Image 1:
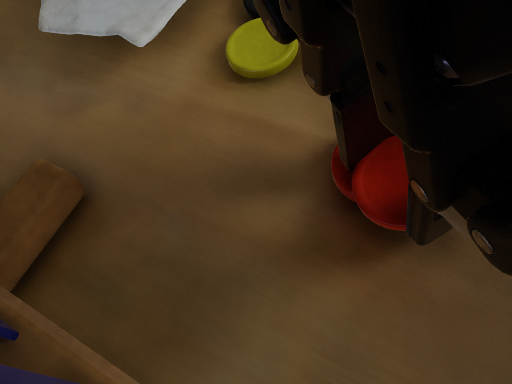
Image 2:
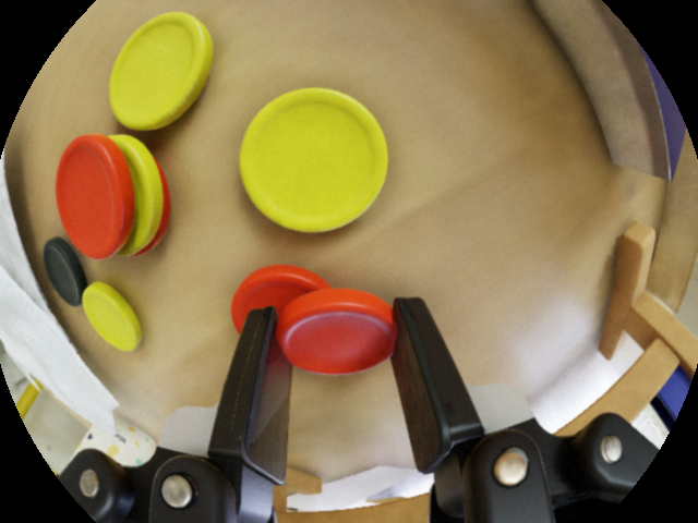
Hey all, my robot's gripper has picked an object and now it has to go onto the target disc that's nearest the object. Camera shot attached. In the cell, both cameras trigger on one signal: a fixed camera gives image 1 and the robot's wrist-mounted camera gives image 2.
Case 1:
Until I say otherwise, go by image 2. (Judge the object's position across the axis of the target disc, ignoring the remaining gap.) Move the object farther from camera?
Yes
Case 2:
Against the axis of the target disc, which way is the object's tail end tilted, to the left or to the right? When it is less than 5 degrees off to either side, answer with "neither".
neither
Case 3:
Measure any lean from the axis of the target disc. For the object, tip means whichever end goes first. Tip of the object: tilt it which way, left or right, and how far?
2° to the right
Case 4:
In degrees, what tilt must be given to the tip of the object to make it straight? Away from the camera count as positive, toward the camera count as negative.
+11°
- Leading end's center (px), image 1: (403, 184)
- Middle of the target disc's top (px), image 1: (376, 159)
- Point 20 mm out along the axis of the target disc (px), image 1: (376, 125)
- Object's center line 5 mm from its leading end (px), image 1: (401, 178)
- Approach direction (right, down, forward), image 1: [0.22, 0.47, 0.85]
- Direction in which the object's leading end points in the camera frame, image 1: [0.37, 0.37, 0.85]
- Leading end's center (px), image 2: (337, 330)
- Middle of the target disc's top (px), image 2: (284, 323)
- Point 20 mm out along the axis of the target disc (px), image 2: (272, 382)
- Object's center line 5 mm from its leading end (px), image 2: (337, 345)
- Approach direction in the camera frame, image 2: [-0.07, -0.45, 0.89]
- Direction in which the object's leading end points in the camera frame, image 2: [-0.07, -0.61, 0.79]
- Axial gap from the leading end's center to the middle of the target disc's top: 3.1 mm
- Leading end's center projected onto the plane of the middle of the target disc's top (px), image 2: (336, 322)
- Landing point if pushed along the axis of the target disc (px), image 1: (402, 189)
